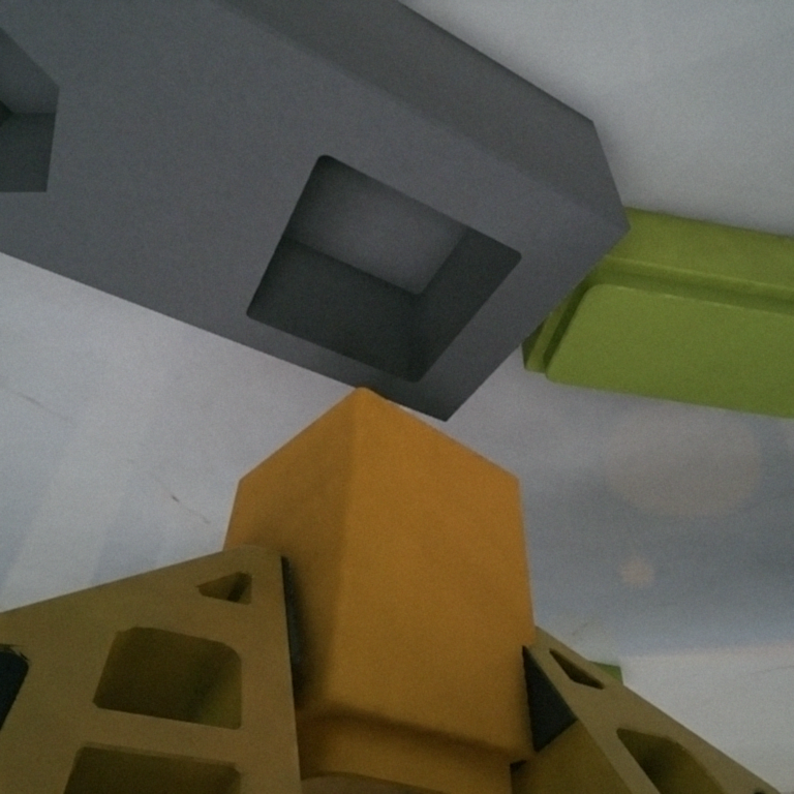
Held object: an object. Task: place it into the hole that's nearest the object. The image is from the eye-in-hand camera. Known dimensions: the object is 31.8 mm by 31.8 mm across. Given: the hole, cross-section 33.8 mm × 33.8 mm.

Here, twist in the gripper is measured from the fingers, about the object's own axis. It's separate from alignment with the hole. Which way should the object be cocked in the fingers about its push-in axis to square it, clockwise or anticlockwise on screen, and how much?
anticlockwise, 13°
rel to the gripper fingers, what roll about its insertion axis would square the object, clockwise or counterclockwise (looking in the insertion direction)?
counterclockwise
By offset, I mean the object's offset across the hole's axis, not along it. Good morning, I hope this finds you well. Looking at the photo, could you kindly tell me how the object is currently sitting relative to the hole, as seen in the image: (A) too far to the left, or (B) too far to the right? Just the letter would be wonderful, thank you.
B
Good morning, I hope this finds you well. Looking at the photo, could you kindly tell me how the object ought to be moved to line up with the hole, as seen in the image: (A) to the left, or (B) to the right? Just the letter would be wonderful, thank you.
A
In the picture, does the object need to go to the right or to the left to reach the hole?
It needs to go to the left.
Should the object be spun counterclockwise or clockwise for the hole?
Counterclockwise
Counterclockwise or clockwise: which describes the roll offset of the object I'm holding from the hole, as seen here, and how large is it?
Clockwise, 13°.
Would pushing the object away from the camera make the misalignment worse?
Yes
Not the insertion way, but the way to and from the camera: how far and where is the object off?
17.7 mm too far from the camera
